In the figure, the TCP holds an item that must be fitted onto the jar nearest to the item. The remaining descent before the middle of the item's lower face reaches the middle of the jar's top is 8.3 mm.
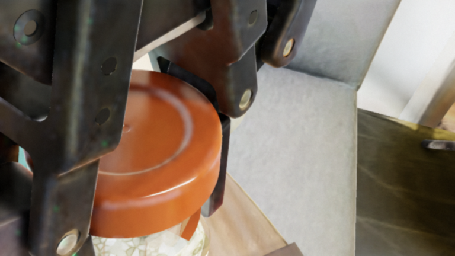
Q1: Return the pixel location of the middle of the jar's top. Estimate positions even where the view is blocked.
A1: (121, 178)

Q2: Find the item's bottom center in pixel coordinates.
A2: (127, 162)

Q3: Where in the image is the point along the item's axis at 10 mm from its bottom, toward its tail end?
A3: (125, 132)

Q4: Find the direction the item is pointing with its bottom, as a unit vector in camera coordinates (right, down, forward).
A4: [-0.07, 0.73, 0.68]

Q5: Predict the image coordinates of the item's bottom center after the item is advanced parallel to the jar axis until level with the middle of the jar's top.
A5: (126, 182)

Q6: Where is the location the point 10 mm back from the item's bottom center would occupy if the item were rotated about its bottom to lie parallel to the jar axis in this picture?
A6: (129, 135)

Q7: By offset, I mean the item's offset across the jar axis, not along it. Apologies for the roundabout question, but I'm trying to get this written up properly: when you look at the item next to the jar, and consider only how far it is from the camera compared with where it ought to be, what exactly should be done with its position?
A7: Move it farther from the camera

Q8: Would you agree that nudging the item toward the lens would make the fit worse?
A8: Yes

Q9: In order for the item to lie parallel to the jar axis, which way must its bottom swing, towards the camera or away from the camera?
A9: Away

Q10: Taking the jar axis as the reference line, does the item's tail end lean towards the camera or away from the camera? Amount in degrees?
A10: 6° away

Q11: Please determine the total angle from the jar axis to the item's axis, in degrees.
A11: 8
